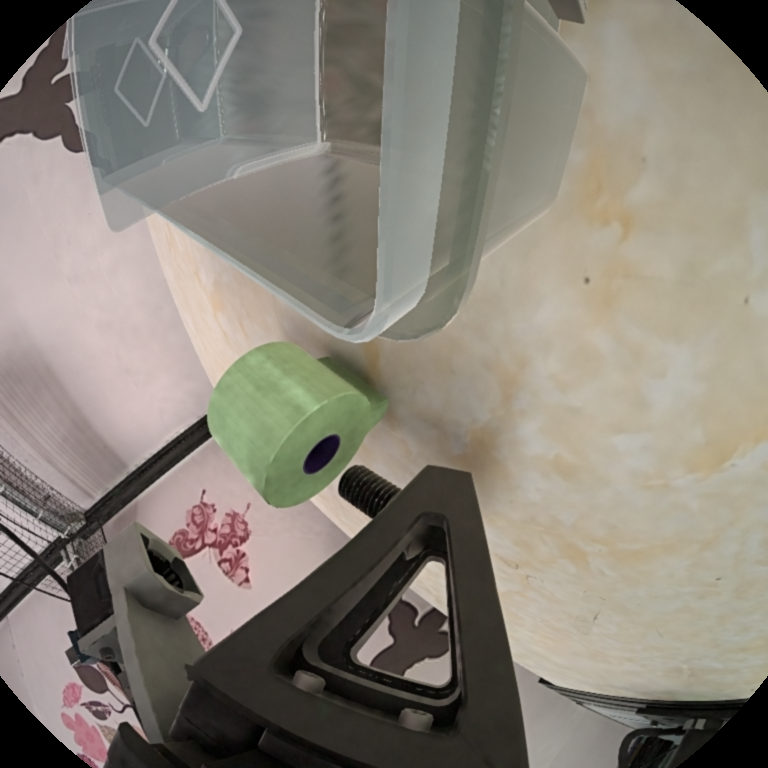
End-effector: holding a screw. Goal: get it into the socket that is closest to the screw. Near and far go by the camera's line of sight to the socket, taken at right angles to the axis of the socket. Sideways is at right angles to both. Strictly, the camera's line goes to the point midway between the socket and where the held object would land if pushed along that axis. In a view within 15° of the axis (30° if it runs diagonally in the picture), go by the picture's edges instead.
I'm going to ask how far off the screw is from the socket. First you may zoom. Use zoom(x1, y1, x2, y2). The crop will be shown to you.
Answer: zoom(240, 420, 440, 620)
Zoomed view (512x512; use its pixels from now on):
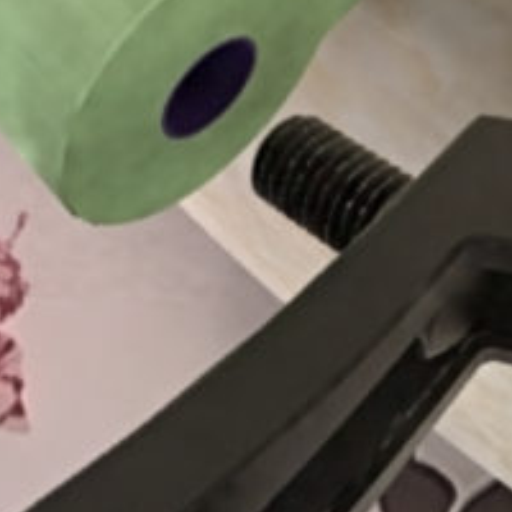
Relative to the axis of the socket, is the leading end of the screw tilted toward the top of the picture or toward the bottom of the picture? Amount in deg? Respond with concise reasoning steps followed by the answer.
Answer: Leading end at [280, 154]
30 mm back along its center line: [455, 268]
If it were straight, that would be at [449, 293]
The difference has a component of 23.0 px toward the top of the picture
At about 7.9 px/mm, that's 23.0 / 7.9 = 2.9 mm
Its tail end leans asin(2.9 / 30) = 6° that way, so its leading end points toward the bottom of the picture
Answer: down, 6°
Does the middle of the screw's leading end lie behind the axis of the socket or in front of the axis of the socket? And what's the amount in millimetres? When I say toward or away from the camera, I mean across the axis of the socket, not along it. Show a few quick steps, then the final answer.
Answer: Leading end at [280, 154], socket at [210, 89]
Gap along the axis ≈ 12.3 mm
Pushed straight in, it lands at [219, 100]
Its miss has a component of 14.3 px away from the viewer
Scale that way ≈ 2.97 px/mm
Offset = 14.3 / 2.97 = 4.8 mm
Answer: behind, 4.8 mm
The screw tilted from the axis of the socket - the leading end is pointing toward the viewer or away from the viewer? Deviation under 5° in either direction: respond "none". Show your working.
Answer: If it were straight, the screw would be seen about 71° from end-on
It's seen about 58° from end-on
Its tail end leans 71 - 58 = 13° toward the viewer, so its leading end points away from the viewer
Answer: away
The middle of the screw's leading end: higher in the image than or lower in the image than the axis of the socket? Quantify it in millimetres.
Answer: lower, 0.4 mm
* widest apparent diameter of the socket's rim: 117 px
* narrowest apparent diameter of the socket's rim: 51 px
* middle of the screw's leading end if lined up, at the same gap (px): [273, 144]
